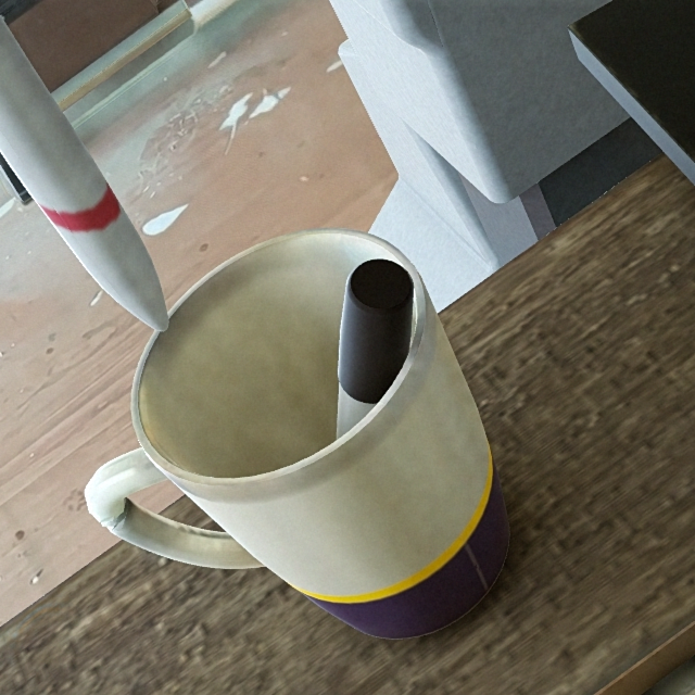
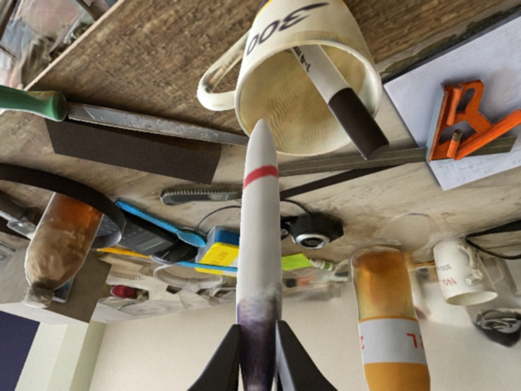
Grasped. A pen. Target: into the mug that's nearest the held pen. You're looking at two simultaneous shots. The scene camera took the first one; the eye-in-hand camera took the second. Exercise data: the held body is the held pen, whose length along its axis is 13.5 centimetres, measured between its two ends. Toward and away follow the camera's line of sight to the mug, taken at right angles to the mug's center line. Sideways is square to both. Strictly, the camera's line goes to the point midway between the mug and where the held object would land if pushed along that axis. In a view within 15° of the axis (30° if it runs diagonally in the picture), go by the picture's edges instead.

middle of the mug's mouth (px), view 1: (273, 350)
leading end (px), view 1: (165, 330)
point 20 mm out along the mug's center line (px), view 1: (240, 301)
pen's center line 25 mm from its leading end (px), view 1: (119, 262)
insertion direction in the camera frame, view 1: [0.38, 0.61, 0.70]
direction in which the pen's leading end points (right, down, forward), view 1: [0.37, 0.67, 0.64]
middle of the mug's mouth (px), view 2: (305, 108)
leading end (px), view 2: (262, 119)
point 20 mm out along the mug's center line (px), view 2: (308, 132)
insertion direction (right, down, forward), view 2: [0.01, -0.83, 0.55]
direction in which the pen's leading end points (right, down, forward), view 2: [0.01, -0.78, 0.62]
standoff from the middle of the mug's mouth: 13 mm
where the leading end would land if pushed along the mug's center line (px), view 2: (262, 104)
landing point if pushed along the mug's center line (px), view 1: (188, 359)
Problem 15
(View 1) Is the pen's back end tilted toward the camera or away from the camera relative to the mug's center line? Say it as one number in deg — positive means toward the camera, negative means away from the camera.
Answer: -4
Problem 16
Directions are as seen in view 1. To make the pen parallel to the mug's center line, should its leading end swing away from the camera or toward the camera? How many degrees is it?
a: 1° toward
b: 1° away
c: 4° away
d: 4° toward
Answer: c
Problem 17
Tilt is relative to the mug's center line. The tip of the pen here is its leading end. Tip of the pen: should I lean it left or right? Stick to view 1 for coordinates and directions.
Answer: Right.
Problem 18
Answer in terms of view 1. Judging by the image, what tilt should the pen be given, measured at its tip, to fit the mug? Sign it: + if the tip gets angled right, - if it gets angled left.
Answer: 3°
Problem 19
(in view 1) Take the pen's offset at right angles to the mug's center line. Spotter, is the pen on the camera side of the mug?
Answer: No
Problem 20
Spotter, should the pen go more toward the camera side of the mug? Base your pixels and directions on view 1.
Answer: Yes
